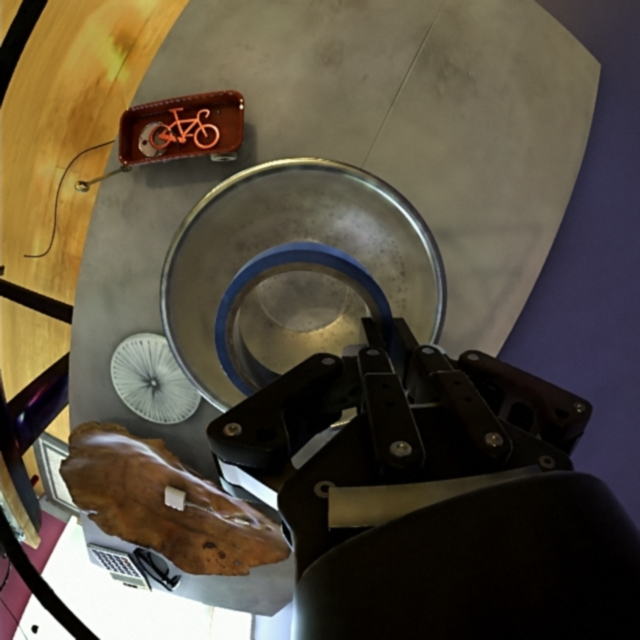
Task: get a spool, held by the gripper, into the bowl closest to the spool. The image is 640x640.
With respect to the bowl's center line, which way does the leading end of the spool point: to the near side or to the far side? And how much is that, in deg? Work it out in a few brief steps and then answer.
Leading end at [303, 323]
20 mm back along its center line: [303, 339]
If it were straight, that would be at [304, 337]
The difference has a component of 2.2 px to the far side
At about 1.79 px/mm, that's 2.2 / 1.79 = 1.2 mm
Its back end leans asin(1.2 / 20) = 3° that way, so its leading end points to the near side
Final answer: 3° to the near side
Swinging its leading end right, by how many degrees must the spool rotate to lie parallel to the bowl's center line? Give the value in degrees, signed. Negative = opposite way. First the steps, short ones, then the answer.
Leading end at [303, 323]
20 mm back along its center line: [303, 339]
If it were straight, that would be at [304, 337]
The difference has a component of 1.2 px left
At about 1.94 px/mm, that's 1.2 / 1.94 = 0.6 mm
Its back end leans asin(0.6 / 20) = 2° that way, so its leading end points right
Final answer: -2
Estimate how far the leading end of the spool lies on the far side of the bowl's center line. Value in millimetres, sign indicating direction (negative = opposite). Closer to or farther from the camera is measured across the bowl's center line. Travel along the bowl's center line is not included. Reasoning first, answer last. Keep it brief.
Leading end at [303, 323], bowl at [305, 313]
Gap along the axis ≈ 23.9 mm
Pushed straight in, it lands at [302, 311]
Its miss has a component of 2.5 px to the near side
Scale that way ≈ 1.48 px/mm
Offset = 2.5 / 1.48 = 1.7 mm
Final answer: -1.7
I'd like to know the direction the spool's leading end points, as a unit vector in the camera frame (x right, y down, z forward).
[-0.05, -0.39, 0.92]
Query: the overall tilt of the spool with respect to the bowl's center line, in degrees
4
